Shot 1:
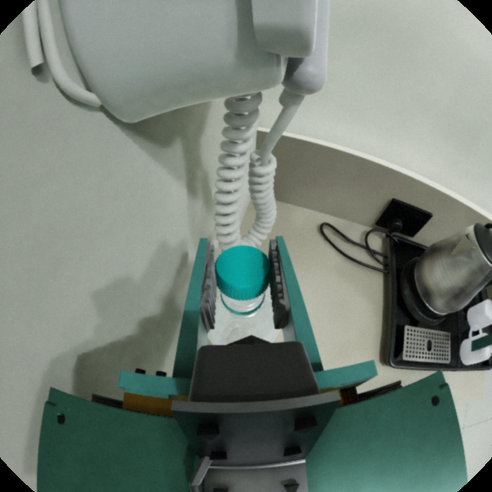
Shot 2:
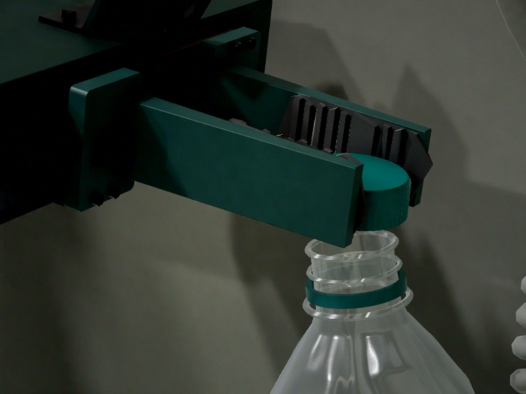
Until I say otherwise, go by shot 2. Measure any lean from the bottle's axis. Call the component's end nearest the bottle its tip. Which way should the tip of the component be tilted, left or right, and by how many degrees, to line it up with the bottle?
Right, 12 degrees
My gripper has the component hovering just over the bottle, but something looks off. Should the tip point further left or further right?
Further right.
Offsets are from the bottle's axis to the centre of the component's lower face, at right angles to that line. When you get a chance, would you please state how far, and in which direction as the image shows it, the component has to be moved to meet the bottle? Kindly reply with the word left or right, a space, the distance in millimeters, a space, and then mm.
left 1.6 mm
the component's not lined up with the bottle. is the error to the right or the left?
to the right
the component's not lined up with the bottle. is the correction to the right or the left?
to the left
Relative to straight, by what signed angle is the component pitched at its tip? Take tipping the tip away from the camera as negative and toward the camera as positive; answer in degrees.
-7°
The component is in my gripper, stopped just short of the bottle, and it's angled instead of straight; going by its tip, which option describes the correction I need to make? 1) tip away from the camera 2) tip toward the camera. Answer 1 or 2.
2
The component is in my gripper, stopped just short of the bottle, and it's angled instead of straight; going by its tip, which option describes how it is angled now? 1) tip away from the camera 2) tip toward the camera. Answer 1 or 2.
1
